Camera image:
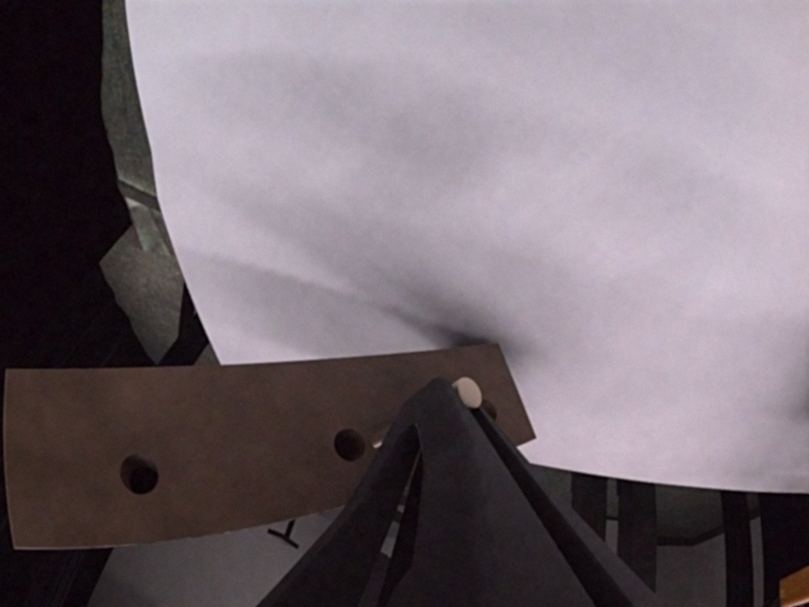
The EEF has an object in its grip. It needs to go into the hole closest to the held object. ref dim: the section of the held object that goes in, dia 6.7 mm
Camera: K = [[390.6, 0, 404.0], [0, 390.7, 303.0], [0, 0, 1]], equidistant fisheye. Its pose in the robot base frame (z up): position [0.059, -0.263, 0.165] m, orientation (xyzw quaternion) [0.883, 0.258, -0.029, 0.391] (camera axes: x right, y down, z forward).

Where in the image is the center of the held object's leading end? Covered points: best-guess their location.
(377, 441)

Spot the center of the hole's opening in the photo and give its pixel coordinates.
(349, 444)

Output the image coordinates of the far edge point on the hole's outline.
(363, 438)

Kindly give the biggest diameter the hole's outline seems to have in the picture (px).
34

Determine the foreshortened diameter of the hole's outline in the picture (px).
30

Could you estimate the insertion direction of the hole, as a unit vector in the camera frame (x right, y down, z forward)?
[-0.52, 0.51, 0.69]

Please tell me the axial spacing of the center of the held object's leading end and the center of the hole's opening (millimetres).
12

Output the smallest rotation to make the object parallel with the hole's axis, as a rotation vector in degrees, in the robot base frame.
[5, 0, 4]

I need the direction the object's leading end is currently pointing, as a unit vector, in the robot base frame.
[-0.16, -0.98, 0.08]

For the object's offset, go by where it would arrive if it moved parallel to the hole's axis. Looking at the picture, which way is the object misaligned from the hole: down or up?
Down

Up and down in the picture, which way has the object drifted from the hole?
Down

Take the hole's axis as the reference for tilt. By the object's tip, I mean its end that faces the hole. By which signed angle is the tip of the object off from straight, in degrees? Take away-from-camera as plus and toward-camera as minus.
-6.0°

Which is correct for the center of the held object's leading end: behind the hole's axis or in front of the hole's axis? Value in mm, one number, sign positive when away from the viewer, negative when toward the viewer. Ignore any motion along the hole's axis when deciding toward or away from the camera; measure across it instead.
3

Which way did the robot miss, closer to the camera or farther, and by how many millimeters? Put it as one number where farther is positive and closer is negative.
+3 mm

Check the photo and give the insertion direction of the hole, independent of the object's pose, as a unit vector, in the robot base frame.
[-0.10, -1.00, 0.00]

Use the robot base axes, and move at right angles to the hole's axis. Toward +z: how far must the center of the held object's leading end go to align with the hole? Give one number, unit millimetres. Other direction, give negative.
0
